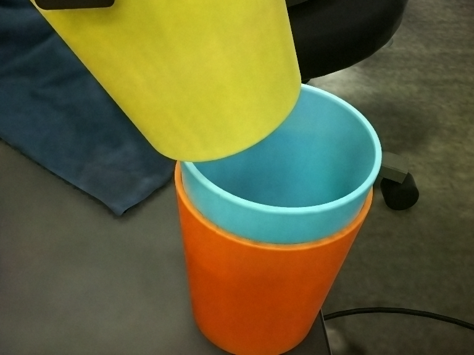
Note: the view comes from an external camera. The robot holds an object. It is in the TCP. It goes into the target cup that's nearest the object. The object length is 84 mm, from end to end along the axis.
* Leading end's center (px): (224, 106)
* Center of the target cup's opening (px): (280, 139)
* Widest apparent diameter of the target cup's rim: 192 px
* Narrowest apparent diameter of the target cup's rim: 121 px
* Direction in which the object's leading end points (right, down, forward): [0.35, 0.68, 0.64]
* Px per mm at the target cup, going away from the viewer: 1.7
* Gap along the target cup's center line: 3.1 cm
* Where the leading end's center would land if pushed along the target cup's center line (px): (217, 173)
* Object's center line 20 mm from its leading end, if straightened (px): (229, 57)

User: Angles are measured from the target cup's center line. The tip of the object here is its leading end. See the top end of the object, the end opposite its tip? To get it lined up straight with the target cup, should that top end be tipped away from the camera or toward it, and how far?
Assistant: Away from the camera, 3 degrees.

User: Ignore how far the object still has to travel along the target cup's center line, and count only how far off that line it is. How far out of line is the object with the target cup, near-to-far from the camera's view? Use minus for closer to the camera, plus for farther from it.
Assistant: -24 mm

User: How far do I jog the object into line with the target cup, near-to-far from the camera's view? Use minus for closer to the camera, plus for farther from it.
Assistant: +24 mm

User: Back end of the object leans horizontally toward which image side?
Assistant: Left

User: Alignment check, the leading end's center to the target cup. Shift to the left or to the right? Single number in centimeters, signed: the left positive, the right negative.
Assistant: -2.1

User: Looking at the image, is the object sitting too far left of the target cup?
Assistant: Yes
